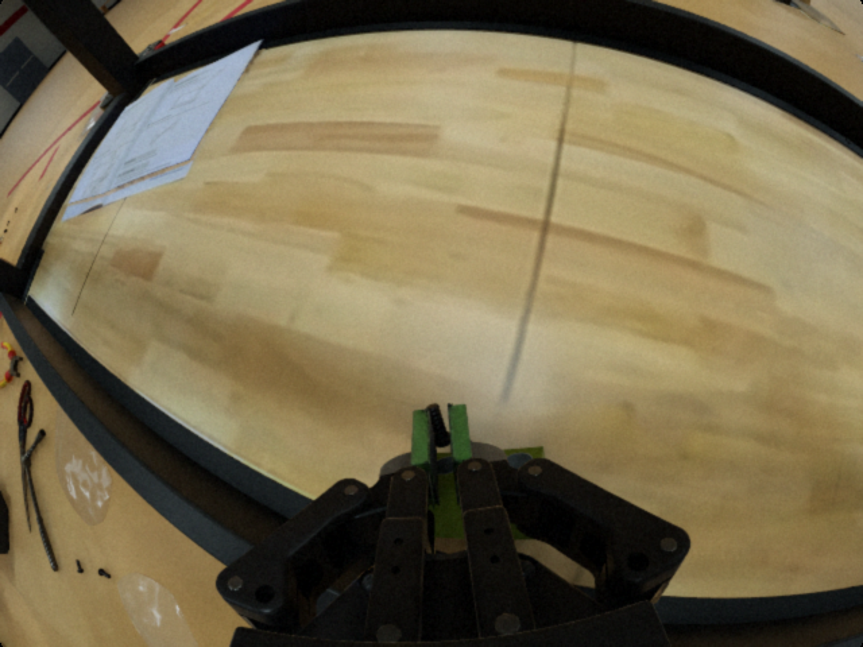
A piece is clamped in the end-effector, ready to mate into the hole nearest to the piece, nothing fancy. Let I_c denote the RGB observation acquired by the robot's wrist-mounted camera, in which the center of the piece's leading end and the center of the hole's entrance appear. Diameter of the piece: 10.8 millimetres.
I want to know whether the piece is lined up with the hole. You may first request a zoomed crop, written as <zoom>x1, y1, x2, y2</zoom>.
<zoom>380, 370, 520, 510</zoom>
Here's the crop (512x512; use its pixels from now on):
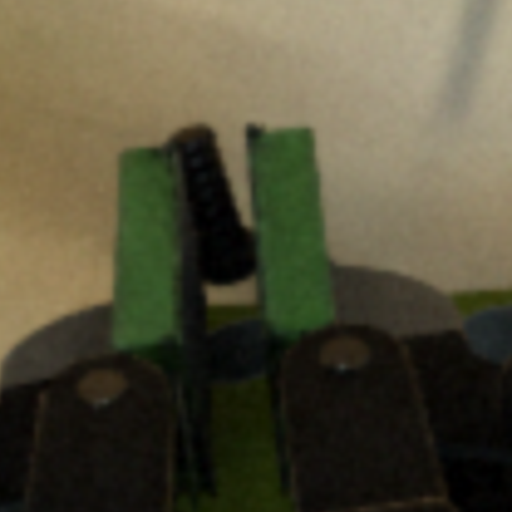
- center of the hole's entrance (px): [240, 350]
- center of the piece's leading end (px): [233, 274]
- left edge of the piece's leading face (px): [196, 285]
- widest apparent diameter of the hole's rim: 102 px
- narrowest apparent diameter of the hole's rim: 56 px
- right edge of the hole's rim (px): [289, 334]
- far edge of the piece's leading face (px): [228, 258]
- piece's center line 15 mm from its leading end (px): [199, 166]
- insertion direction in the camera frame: [0.27, 0.94, 0.23]
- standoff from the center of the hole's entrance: 10.9 mm
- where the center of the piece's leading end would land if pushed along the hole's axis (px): [256, 343]
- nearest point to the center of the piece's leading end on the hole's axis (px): [218, 281]
